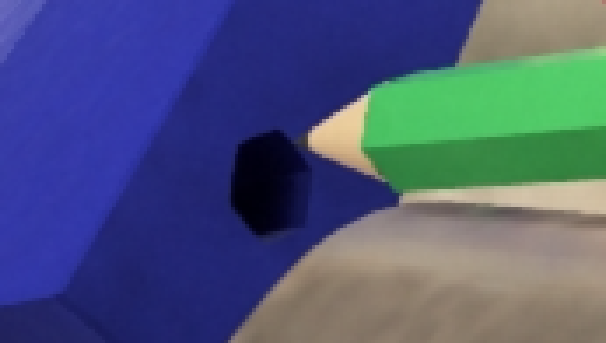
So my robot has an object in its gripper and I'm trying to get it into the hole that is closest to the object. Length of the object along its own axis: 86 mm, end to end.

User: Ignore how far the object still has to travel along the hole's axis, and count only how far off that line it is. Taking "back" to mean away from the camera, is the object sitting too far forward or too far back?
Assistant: too far forward

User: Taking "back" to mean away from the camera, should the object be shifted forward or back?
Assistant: back

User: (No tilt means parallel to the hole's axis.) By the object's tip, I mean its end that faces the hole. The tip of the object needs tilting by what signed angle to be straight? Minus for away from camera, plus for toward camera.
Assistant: +8°

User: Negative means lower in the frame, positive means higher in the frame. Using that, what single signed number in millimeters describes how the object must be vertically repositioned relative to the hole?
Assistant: -2.7 mm

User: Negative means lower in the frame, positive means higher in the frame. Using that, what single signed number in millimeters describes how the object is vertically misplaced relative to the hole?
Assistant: +2.7 mm

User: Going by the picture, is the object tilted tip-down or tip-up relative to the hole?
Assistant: tip-up
